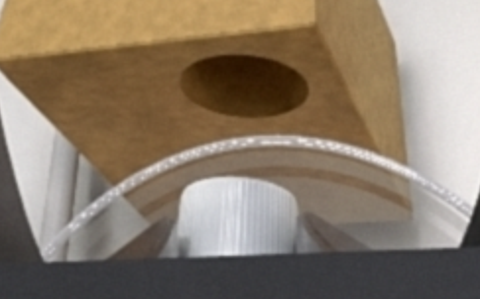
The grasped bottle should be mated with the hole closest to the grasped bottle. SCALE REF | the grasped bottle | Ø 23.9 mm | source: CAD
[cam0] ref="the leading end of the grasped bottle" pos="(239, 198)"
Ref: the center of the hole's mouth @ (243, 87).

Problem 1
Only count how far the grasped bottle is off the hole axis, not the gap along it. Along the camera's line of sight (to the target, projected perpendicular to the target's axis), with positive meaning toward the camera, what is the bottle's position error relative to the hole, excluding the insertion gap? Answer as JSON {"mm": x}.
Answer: {"mm": 1.8}
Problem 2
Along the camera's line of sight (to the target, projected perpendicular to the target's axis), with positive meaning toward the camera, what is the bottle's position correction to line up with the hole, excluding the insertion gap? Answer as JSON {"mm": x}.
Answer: {"mm": -1.8}
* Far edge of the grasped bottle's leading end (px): (238, 219)
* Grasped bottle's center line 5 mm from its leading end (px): (237, 229)
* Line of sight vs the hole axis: 64 deg
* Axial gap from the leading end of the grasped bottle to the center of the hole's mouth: 20.9 mm
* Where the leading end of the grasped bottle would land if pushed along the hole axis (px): (244, 83)
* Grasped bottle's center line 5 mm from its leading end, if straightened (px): (237, 229)
